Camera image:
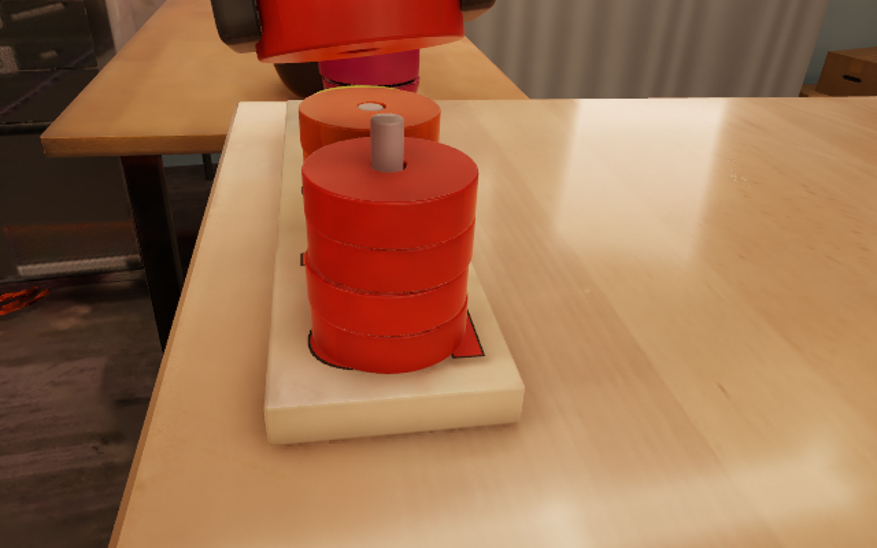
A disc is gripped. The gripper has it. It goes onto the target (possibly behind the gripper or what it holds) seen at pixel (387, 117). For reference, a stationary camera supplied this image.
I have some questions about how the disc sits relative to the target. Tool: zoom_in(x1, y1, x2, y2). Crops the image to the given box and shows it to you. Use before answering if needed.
zoom_in(230, 0, 550, 320)
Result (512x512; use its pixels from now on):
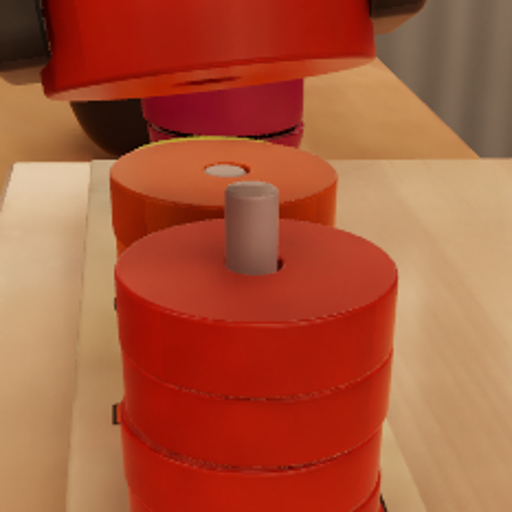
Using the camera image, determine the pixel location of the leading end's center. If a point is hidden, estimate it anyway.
(212, 81)
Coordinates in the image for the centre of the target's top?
(251, 187)
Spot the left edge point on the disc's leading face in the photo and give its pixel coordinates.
(46, 100)
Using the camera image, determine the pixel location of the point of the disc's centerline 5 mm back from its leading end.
(206, 34)
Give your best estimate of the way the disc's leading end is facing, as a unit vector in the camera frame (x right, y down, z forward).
[0.12, 0.96, 0.27]
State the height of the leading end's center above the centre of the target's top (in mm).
14.6
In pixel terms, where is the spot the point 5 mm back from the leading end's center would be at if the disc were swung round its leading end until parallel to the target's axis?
(211, 34)
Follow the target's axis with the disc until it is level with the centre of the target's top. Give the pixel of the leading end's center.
(214, 206)
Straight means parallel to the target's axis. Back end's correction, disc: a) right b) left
a
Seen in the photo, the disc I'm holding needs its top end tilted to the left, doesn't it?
No
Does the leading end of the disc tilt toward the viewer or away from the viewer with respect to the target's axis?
Toward
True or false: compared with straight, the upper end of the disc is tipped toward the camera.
False
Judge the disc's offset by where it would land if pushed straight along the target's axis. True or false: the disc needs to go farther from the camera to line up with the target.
True
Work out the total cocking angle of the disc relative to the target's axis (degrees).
18
